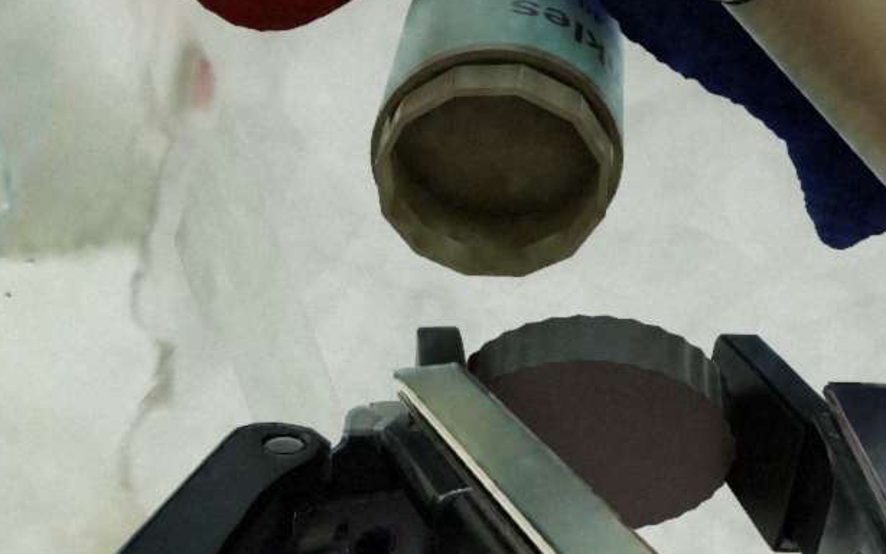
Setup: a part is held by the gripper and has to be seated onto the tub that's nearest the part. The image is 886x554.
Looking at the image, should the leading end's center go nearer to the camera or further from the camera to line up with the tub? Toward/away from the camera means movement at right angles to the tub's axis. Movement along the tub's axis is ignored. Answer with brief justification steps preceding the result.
Leading end at (586, 411), tub at (489, 192)
Gap along the axis ≈ 29.8 mm
Pushed straight on, it lands at (590, 295)
Its miss has a component of 96.9 px further from the camera
Scale that way ≈ 4.08 px/mm
Offset = 96.9 / 4.08 = 23.8 mm
Final answer: nearer
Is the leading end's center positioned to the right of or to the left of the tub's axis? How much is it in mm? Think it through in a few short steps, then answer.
Leading end at (586, 411), tub at (489, 192)
Gap along the axis ≈ 29.8 mm
Pushed straight on, it lands at (590, 295)
Its miss has a component of 109.5 px to the right
Scale that way ≈ 5.37 px/mm
Offset = 109.5 / 5.37 = 20.4 mm
Final answer: 20.4 mm right
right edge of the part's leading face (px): (729, 423)
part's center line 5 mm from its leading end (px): (585, 434)
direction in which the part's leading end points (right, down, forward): [0.16, -0.77, 0.62]
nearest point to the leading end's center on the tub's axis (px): (472, 307)
